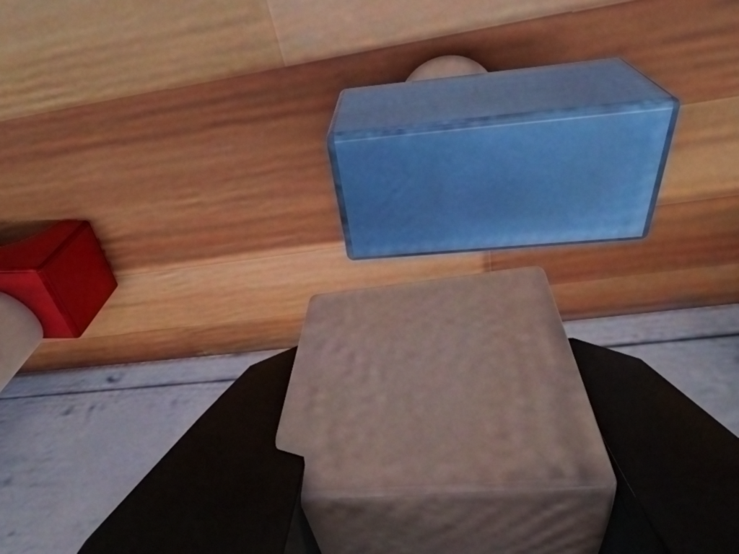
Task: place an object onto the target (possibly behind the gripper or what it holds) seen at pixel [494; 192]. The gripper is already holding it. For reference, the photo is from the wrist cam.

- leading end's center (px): (436, 356)
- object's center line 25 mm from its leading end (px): (445, 533)
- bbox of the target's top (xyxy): [323, 98, 686, 264]
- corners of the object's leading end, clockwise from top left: (308, 292), (543, 261), (544, 410), (359, 424)
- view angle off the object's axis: 47.7°
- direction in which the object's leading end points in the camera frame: [0.07, -0.62, 0.78]
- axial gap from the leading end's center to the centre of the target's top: 34.0 mm
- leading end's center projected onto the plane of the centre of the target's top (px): (427, 230)
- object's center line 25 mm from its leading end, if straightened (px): (448, 531)

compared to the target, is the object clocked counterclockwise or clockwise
counterclockwise

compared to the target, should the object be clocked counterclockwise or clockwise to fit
clockwise

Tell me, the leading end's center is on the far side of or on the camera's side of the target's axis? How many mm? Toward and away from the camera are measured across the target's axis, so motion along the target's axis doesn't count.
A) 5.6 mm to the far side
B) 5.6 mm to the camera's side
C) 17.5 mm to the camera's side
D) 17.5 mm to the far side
A

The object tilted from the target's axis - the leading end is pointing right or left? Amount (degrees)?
right, 0.9°

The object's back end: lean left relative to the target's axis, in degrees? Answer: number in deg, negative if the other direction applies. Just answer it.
0.9

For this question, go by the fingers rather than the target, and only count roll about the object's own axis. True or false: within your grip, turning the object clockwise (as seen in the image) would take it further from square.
False

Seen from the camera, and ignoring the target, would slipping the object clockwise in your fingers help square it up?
Yes

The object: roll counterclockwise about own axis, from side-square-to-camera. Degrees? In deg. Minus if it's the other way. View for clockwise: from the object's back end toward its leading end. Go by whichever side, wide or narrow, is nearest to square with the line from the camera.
5.9
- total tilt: 1.4°
